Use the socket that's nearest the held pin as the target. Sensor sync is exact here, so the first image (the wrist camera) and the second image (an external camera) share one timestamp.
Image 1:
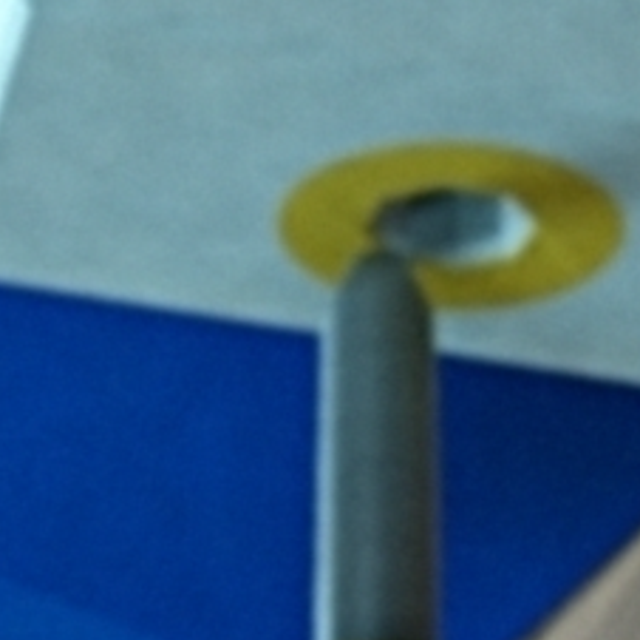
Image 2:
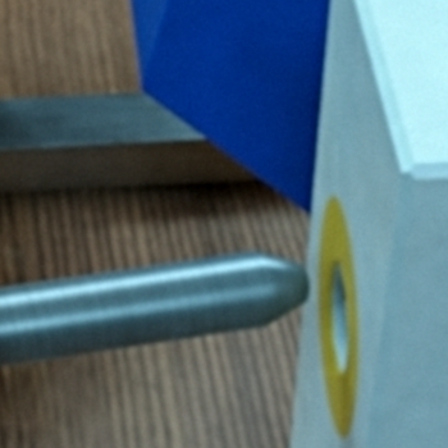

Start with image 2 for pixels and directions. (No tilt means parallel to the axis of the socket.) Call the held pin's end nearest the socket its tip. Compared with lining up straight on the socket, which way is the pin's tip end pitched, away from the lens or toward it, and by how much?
Away from the lens, 7°
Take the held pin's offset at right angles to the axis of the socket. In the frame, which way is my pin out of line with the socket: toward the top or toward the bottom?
top
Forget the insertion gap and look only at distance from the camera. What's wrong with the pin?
Too close to the camera.
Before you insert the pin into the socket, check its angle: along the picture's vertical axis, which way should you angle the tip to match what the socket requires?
Down
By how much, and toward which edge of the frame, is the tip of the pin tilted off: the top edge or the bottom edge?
5° toward the top edge
